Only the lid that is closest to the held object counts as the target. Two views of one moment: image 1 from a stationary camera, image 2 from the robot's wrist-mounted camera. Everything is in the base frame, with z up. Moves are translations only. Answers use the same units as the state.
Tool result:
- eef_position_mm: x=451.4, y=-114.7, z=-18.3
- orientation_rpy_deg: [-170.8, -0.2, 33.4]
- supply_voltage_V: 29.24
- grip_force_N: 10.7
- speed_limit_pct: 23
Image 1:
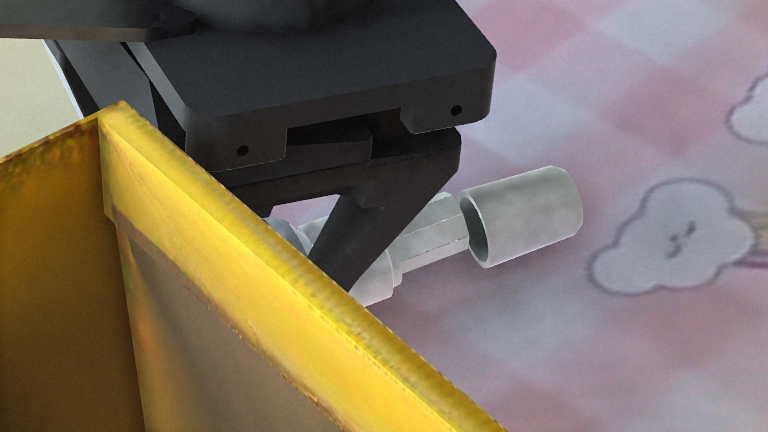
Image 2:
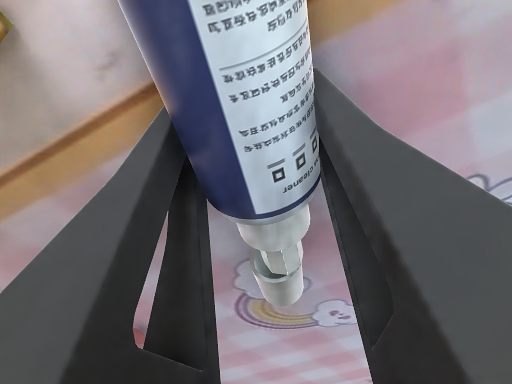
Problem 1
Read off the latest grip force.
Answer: 10.7 N
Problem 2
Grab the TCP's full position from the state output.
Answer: x=451.4, y=-114.7, z=-18.3
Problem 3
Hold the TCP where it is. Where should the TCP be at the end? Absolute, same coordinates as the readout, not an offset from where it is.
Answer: x=451.4, y=-114.7, z=-18.3
